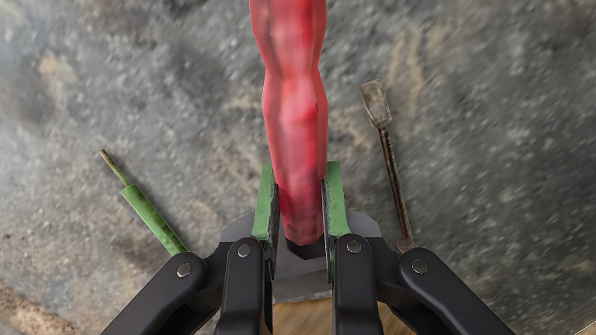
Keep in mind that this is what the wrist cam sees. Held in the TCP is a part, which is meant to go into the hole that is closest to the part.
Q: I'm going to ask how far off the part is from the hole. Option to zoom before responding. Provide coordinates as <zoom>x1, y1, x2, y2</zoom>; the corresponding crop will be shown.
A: <zoom>210, 60, 430, 280</zoom>
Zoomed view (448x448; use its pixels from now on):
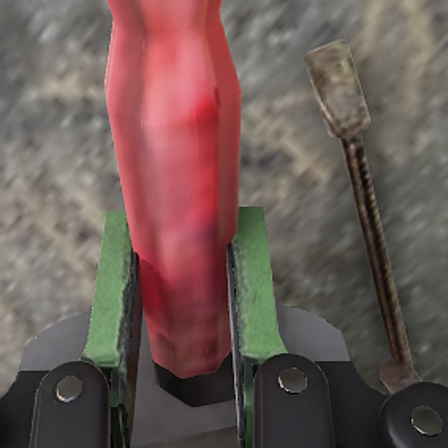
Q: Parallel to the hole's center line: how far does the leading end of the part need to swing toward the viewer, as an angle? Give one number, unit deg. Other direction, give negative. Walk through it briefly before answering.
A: Leading end at [191, 343]
50 mm back along its center line: [179, 215]
If it were straight, that would be at [176, 222]
The difference has a component of 7.0 px away from the viewer
At about 3.4 px/mm, that's 7.0 / 3.4 = 2.1 mm
Its rear end leans asin(2.1 / 50) = 2° that way, so its leading end points toward the viewer
Answer: -2
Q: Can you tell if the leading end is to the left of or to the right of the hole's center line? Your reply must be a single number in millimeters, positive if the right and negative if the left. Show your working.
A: Leading end at [191, 343], hole at [203, 355]
Gap along the axis ≈ 2.0 mm
Pushed straight in, it lands at [191, 347]
Its miss has a component of 10.6 px to the left
Scale that way ≈ 3.56 px/mm
Offset = 10.6 / 3.56 = 3.0 mm
Answer: -3.0
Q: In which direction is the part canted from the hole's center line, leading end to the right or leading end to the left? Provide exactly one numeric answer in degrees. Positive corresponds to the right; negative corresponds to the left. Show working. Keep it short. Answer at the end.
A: Leading end at [191, 343]
50 mm back along its center line: [179, 215]
If it were straight, that would be at [176, 222]
The difference has a component of 3.5 px to the right
At about 4.73 px/mm, that's 3.5 / 4.73 = 0.7 mm
Its rear end leans asin(0.7 / 50) = 1° that way, so its leading end points to the left
Answer: -1
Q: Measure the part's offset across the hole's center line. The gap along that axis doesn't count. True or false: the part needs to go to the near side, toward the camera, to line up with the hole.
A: True
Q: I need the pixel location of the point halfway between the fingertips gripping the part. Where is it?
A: [184, 243]
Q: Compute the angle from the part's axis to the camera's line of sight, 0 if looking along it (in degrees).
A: 32°
